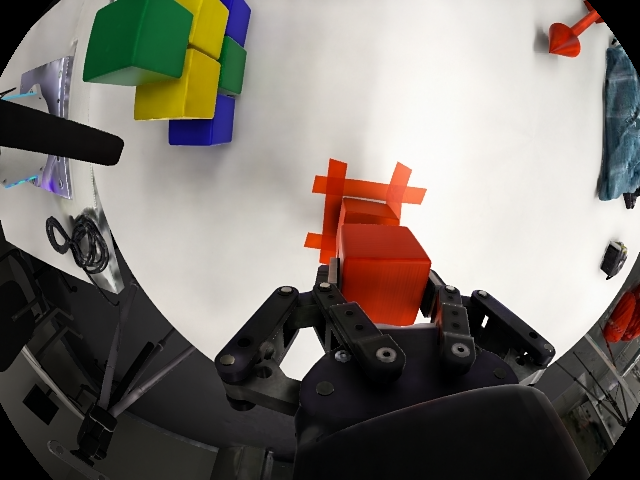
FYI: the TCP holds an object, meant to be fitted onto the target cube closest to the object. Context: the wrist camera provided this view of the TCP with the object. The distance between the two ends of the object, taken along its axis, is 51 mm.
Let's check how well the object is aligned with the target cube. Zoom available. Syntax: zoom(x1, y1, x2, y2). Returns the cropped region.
zoom(290, 170, 460, 340)
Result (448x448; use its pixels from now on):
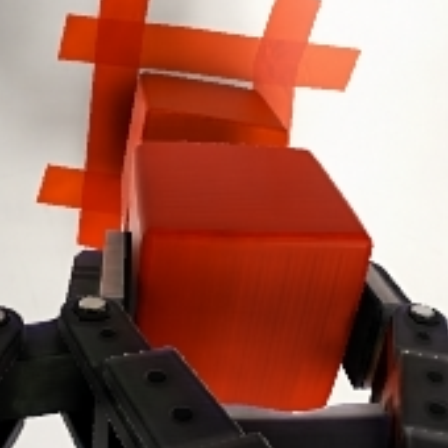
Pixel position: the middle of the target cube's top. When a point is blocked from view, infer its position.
[205, 188]
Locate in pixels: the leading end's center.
[216, 225]
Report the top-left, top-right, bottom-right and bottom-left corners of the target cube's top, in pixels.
[146, 107], [292, 131], [256, 259], [122, 241]
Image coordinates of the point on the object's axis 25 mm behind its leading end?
[229, 272]
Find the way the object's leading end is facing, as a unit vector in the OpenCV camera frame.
[0.06, -0.42, 0.91]
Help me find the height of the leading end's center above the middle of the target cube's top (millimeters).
36.5
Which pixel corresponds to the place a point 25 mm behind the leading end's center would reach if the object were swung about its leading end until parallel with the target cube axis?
[229, 272]
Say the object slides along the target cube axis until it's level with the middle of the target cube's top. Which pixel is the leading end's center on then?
[201, 173]
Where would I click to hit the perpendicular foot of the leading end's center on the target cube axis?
[220, 241]
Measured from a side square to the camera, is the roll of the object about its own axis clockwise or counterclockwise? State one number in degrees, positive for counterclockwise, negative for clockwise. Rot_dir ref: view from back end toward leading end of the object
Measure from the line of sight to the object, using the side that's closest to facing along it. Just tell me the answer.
-19.8
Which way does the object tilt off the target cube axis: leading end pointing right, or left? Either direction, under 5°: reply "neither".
neither
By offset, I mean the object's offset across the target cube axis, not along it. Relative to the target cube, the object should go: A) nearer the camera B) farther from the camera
B
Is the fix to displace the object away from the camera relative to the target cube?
Yes
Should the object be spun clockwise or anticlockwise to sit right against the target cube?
clockwise
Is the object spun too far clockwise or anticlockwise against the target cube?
anticlockwise
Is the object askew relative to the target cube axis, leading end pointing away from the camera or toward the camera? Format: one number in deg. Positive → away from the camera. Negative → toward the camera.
-0.4
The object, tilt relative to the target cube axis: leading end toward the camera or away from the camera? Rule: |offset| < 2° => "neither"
neither
